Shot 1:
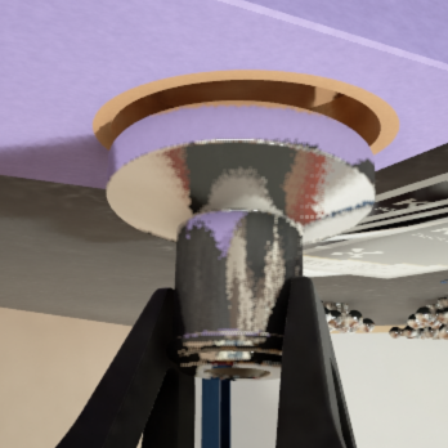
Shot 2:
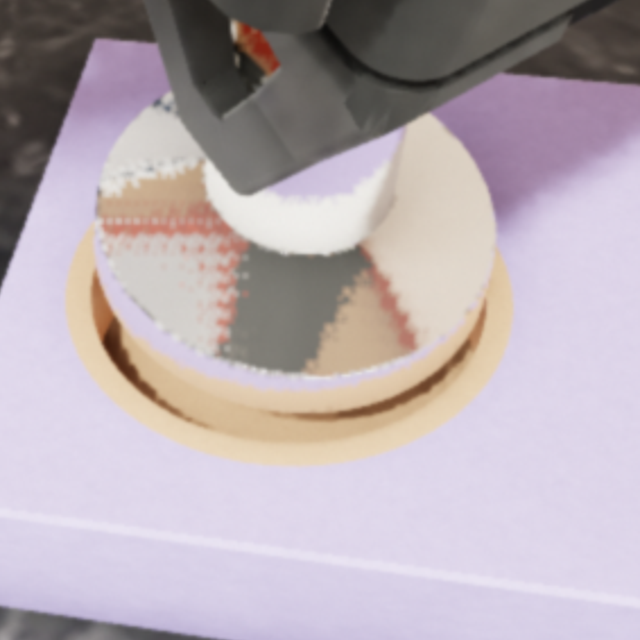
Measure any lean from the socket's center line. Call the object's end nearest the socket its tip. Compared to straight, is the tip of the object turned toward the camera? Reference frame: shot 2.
No
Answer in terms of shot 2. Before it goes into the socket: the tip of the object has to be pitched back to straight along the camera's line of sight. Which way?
Toward the lens
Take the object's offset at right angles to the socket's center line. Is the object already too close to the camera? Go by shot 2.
No
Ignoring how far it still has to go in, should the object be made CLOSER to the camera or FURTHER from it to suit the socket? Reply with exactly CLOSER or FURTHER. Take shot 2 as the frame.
CLOSER
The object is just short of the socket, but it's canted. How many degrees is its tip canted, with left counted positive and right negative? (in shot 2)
+4°
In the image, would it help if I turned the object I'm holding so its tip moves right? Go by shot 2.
Yes
